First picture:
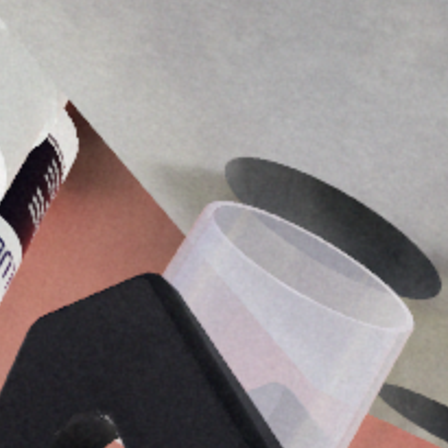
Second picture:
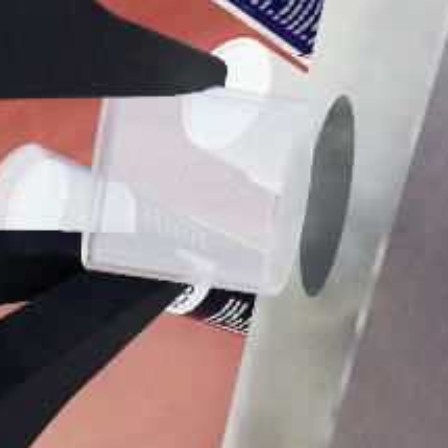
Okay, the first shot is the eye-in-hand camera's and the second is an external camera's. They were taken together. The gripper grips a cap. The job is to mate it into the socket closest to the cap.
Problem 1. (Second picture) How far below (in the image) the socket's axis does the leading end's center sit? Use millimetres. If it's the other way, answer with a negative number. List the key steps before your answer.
Leading end at (288, 198), socket at (324, 196)
Gap along the axis ≈ 4.3 mm
Pushed straight in, it lands at (321, 203)
Its miss has a component of 8.1 px down in the image
Scale that way ≈ 7.89 px/mm
Offset = 8.1 / 7.89 = 1.0 mm
Answer: 1.0
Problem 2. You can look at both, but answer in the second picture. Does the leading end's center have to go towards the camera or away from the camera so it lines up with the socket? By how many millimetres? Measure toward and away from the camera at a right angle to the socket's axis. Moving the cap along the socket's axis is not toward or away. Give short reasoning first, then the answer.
The second picture: leading end at (288, 198), socket at (324, 196)
The first picture: leading end at (309, 269), socket at (332, 232)
Let g be the gap along the axis, d the offset away from the second picture's camera, and s the offset downward in the second picture
s ≈ 1.0 mm
In the second picture it looks 4.4 mm out along the axis: 0.98 g + 0.21 d = 4.4
In the first picture it looks 0.0 mm across the axis (right is positive): -0.65 d + 0.76 s = 0.0
Solving: g = 4.2 mm, d = 1.2 mm
Answer: towards, 1.2 mm
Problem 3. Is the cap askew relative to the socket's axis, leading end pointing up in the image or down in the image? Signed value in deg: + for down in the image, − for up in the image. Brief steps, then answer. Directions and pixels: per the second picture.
Leading end at (288, 198)
20 mm back along its center line: (133, 174)
If it were straight, that would be at (133, 173)
The difference has a component of 0.7 px down in the image
At about 7.96 px/mm, that's 0.7 / 7.96 = 0.1 mm
Its rear end leans asin(0.1 / 20) = 0° that way
Answer: 0
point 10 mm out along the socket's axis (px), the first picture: (284, 312)
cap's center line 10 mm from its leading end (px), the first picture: (261, 350)
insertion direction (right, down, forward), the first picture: [0.47, -0.85, 0.25]
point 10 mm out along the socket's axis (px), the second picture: (247, 183)
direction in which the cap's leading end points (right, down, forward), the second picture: [0.99, 0.15, 0.07]
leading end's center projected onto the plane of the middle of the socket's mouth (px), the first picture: (329, 236)
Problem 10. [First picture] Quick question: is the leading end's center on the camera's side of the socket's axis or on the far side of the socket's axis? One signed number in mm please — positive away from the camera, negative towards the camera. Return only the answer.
1.6
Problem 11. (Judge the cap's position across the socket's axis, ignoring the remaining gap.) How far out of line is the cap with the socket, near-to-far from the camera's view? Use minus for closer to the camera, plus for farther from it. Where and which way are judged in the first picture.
+1.6 mm
